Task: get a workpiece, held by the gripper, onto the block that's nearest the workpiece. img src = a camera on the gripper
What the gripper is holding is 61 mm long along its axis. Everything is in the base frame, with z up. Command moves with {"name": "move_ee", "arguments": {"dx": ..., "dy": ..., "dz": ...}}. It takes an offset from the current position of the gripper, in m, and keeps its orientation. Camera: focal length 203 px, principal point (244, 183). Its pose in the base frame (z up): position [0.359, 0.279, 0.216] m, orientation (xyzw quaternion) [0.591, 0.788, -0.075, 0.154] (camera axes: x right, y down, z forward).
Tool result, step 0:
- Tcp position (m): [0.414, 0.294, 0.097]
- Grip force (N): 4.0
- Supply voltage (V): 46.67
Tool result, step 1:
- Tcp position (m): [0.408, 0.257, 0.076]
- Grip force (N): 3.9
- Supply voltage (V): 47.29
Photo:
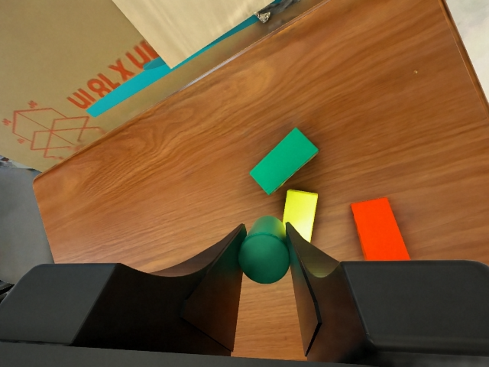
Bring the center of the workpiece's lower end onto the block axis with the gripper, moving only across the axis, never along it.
{"name": "move_ee", "arguments": {"dx": -0.008, "dy": 0.020, "dz": 0.000}}

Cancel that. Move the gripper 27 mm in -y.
{"name": "move_ee", "arguments": {"dx": 0.000, "dy": -0.027, "dz": 0.000}}

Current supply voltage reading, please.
47.29 V
